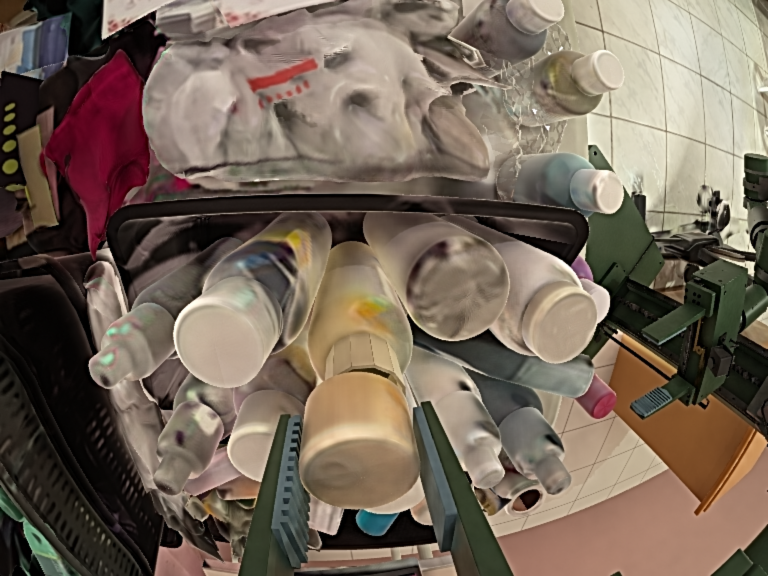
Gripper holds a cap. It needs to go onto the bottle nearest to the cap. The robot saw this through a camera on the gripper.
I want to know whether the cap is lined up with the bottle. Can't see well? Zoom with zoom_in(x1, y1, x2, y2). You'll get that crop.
zoom_in(260, 310, 470, 520)
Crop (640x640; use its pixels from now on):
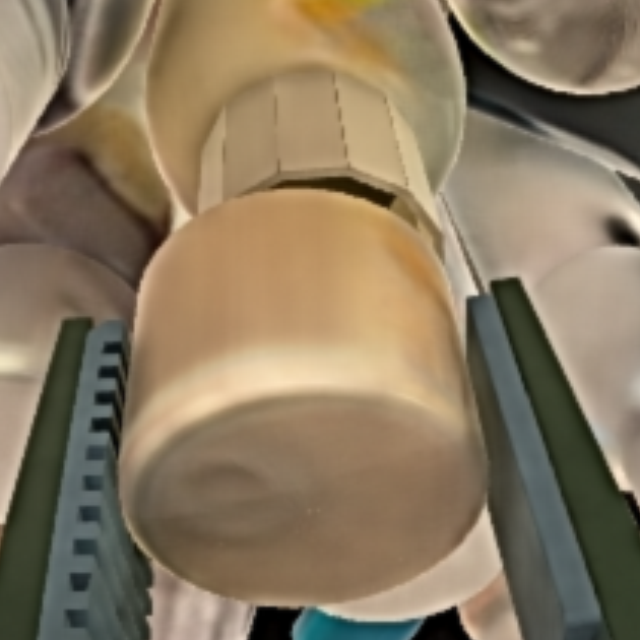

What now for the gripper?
Shift the cap 4 mm to the right. Then push it straight on.
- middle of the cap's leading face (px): (295, 316)
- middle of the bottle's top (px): (321, 273)
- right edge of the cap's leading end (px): (451, 301)
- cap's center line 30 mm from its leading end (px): (309, 494)
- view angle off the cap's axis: 40 degrees
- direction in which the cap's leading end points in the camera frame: [-0.11, -0.32, 0.94]
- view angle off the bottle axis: 37 degrees
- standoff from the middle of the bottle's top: 9 mm
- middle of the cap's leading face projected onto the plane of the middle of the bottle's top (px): (292, 272)
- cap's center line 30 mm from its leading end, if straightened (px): (308, 493)
